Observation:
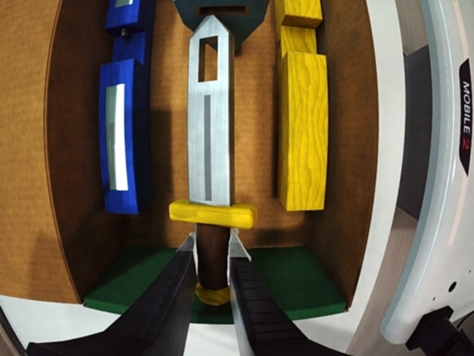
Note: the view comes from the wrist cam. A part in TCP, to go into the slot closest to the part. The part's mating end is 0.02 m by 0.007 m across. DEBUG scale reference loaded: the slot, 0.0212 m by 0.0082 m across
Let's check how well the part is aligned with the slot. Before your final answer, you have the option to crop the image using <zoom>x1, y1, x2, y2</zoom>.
<zoom>110, 0, 340, 230</zoom>
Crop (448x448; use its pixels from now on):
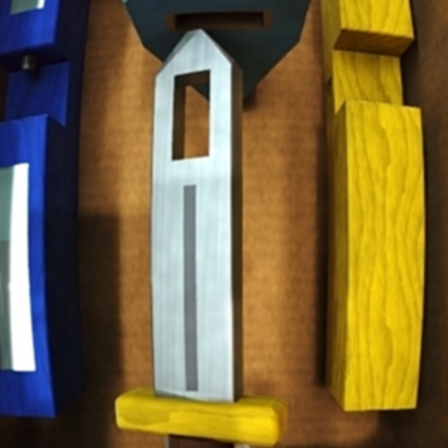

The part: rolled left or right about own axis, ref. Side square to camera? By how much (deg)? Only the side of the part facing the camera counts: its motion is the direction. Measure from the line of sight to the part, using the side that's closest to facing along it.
22.4° left

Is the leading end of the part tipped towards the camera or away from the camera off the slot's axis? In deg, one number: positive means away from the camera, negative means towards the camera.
1.9

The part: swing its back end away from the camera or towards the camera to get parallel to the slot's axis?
Away

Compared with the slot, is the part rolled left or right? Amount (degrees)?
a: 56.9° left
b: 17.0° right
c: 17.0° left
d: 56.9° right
c

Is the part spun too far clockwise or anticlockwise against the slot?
anticlockwise

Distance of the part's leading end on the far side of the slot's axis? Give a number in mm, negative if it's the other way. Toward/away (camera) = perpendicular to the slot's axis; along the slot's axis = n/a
5

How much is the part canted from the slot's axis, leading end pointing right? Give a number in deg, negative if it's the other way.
0.7
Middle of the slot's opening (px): (218, 20)
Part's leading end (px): (199, 34)
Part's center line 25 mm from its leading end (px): (196, 125)
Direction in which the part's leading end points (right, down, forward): [0.00, -0.99, -0.14]
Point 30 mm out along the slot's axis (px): (218, 136)
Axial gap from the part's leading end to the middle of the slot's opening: 1 mm
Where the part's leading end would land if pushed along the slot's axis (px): (199, 31)
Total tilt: 2.0°
